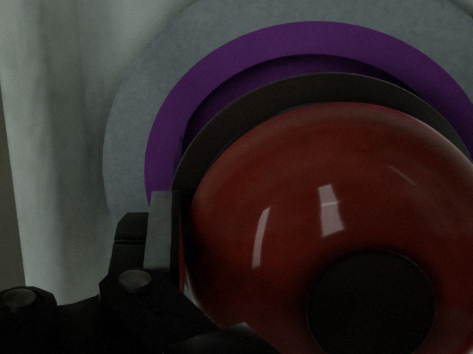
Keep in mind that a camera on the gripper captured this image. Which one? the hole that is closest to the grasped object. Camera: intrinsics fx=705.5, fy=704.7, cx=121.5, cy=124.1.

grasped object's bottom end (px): [317, 217]
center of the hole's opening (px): [308, 186]
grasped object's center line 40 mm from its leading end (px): [360, 305]
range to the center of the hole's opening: 19.7 cm
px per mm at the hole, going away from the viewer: 3.4
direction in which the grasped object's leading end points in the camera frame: [0.07, -0.27, 0.96]
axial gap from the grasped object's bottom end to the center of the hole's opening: 22.7 mm
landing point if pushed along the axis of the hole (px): [317, 179]
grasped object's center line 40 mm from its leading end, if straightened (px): [317, 314]

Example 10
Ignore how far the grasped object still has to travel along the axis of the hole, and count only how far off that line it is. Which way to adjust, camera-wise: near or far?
Far.

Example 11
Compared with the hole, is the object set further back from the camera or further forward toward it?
Further forward

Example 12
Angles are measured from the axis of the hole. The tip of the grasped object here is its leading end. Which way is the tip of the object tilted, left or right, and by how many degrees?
Left, 11 degrees

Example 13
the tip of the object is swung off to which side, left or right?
left

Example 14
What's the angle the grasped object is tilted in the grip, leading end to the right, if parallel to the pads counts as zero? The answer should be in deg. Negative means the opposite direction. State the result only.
0

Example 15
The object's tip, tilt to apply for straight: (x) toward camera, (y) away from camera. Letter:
x
